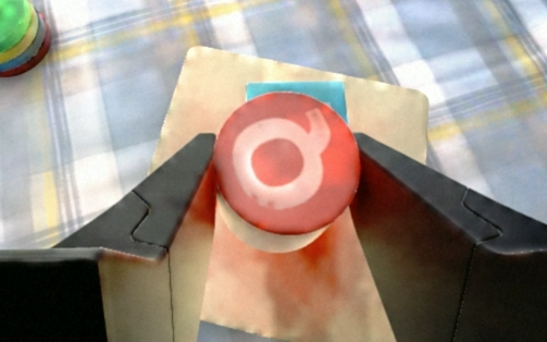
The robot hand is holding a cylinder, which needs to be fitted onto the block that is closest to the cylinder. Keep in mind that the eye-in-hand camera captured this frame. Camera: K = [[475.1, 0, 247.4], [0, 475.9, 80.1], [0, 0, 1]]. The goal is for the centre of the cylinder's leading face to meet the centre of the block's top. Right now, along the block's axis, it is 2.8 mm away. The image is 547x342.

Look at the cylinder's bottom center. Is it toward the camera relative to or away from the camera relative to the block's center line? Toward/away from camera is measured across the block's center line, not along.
toward

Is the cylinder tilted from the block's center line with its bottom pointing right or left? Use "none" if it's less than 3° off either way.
none

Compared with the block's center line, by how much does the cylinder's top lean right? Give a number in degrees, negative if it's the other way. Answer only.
+1.1

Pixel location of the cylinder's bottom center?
x=275, y=190

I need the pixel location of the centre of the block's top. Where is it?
x=298, y=126

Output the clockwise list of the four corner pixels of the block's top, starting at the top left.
x=245, y=80, x=344, y=79, x=356, y=177, x=248, y=179

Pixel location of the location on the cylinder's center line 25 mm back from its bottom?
x=285, y=162

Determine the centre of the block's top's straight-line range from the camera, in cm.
13.5 cm

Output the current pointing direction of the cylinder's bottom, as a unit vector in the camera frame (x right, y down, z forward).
[-0.04, 0.45, 0.89]

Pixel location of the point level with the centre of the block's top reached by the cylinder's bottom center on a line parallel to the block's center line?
x=274, y=193
